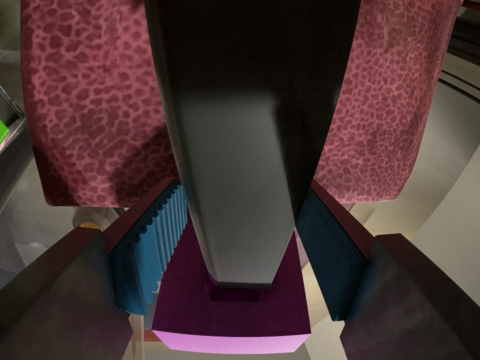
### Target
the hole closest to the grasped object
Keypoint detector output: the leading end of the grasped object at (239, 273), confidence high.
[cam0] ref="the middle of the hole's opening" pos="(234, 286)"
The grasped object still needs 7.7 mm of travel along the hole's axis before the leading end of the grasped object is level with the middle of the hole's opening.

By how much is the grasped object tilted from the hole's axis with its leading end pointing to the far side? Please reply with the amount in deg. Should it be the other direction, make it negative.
+11.9

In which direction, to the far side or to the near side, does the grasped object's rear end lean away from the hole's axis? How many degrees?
Near side, 11.9°

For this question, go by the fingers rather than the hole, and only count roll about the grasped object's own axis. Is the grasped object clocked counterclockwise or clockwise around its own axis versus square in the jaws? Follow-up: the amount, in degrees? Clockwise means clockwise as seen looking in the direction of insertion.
Clockwise, 0.5°

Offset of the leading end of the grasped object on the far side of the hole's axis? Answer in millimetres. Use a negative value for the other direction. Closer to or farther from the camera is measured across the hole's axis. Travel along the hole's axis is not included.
+6

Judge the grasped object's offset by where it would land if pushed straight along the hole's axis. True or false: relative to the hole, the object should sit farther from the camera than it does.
False
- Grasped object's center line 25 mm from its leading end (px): (239, 260)

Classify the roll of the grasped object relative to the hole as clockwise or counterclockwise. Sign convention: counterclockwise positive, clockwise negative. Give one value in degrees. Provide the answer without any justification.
-1.0
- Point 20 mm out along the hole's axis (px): (233, 272)
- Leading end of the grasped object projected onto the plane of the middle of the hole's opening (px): (239, 279)
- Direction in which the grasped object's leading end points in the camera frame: [-0.01, 0.64, 0.76]
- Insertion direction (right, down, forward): [-0.01, 0.79, 0.62]

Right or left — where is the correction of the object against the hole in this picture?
Left
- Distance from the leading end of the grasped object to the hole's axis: 7 mm
